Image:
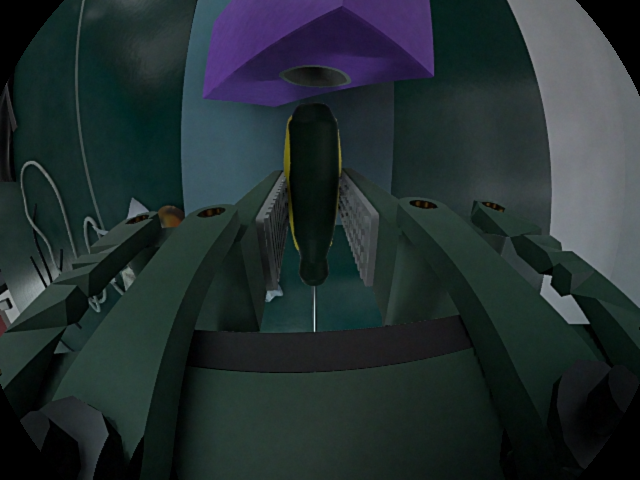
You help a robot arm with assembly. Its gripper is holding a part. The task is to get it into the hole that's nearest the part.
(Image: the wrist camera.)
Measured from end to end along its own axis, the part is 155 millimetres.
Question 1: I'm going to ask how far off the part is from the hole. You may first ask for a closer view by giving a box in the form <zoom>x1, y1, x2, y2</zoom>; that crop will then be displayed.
<zoom>170, 10, 480, 320</zoom>
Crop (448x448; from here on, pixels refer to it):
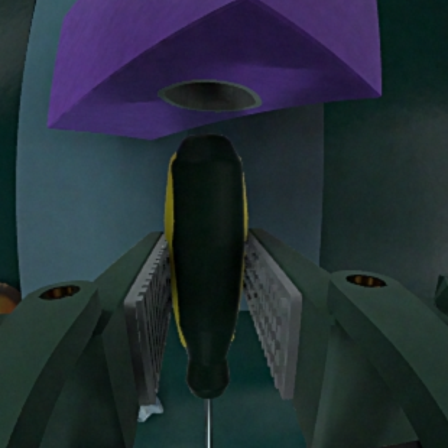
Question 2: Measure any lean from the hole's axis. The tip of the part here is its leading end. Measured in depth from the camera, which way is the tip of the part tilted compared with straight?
Toward the camera
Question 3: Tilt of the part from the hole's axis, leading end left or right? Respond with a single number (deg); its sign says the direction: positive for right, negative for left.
-3.4
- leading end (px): (206, 133)
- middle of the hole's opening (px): (210, 97)
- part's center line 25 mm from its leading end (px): (206, 210)
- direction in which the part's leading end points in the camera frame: [0.00, -0.92, -0.40]
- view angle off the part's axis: 81.2 deg
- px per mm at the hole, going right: 3.2
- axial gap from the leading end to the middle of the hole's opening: 12.5 mm
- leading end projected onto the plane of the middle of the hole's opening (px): (208, 98)
